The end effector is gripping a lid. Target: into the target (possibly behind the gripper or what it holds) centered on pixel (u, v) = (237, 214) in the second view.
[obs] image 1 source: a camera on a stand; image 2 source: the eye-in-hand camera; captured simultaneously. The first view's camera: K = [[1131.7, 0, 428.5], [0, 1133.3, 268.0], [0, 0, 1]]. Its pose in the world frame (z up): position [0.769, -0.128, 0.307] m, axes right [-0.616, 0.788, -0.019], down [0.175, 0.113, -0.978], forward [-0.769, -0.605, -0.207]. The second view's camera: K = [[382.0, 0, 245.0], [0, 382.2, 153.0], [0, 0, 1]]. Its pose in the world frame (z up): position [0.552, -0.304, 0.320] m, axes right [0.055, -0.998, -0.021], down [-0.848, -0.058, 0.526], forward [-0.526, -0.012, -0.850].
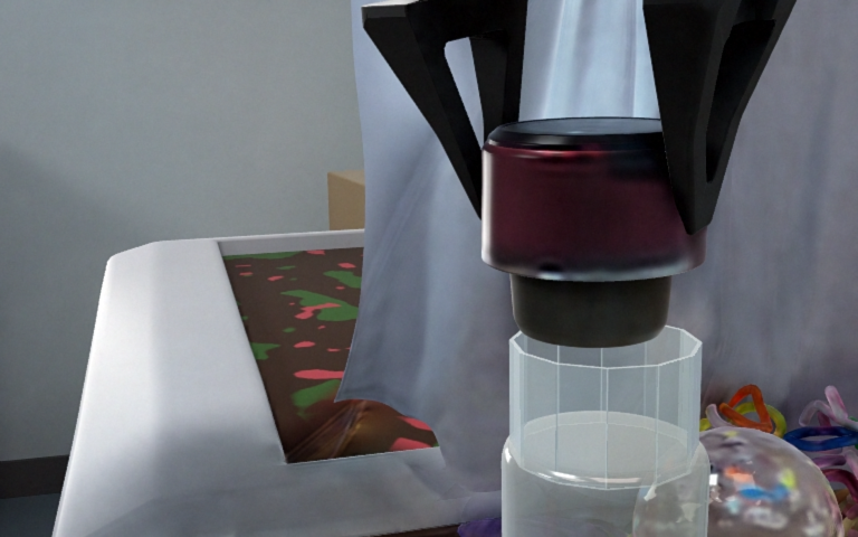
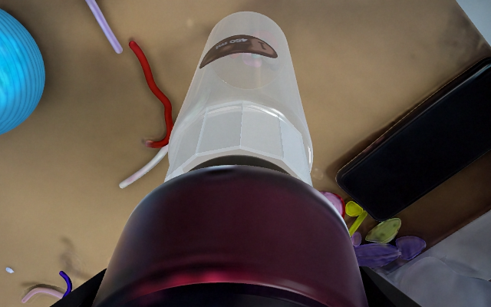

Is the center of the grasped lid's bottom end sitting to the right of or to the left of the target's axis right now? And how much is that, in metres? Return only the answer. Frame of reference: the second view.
Right, 0.001 m
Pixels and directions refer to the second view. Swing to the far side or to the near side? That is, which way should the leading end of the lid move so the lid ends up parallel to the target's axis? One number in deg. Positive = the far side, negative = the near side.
0
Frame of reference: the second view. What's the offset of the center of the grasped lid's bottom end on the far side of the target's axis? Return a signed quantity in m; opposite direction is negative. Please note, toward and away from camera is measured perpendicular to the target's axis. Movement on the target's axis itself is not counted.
-0.009
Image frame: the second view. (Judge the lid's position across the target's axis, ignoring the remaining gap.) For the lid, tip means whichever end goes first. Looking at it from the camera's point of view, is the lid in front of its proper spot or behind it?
front
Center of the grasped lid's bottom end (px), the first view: (589, 329)
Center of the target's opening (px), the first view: (605, 341)
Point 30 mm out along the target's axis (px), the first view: (606, 250)
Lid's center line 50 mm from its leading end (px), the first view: (591, 173)
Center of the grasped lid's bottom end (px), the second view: (239, 206)
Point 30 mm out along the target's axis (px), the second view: (233, 276)
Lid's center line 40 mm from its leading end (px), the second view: (234, 299)
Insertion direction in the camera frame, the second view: [0.02, -0.53, 0.85]
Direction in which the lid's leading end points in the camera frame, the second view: [0.02, -0.52, 0.85]
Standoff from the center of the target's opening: 0.006 m
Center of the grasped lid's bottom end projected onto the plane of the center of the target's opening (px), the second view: (240, 196)
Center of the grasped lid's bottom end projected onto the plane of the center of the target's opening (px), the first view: (589, 347)
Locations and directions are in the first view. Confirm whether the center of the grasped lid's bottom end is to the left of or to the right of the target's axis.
Left
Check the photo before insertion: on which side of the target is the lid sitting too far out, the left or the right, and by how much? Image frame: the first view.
The left, 5 mm
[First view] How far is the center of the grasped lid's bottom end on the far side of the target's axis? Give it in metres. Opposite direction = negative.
-0.008
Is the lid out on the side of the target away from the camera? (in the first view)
No
